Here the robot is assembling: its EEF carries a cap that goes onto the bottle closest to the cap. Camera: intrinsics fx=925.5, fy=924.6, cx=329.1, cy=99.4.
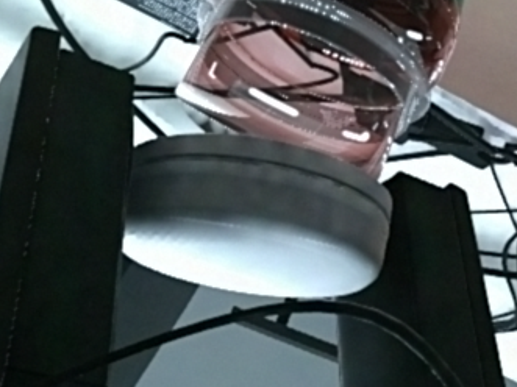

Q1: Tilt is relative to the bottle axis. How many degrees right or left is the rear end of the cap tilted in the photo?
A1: 14° right.
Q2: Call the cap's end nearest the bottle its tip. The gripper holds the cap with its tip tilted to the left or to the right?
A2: The tip is tilted to the left.
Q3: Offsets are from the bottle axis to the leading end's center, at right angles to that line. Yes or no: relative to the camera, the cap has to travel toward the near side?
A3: No
